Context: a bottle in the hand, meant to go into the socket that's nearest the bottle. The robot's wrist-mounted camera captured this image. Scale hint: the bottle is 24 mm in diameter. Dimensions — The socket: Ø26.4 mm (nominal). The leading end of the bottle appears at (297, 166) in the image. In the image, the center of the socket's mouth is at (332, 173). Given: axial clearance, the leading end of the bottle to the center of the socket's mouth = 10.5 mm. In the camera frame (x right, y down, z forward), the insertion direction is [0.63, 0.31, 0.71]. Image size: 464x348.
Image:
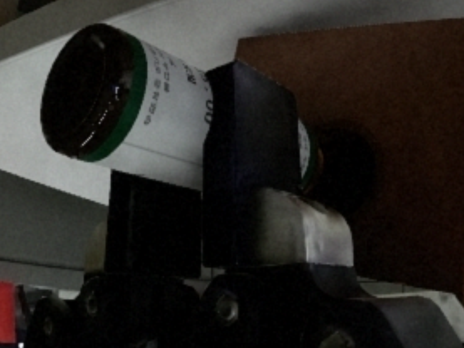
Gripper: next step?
Shift the bottle 2.1 mm toward the top of the picture and 4.6 mm toward the viewer. Then slide it straight in.
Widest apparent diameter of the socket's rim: 94 px
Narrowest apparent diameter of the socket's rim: 80 px
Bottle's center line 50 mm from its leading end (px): (160, 117)
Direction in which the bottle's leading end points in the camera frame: [0.63, 0.28, 0.72]
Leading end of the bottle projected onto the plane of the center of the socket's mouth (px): (317, 174)
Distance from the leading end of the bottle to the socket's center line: 5.0 mm
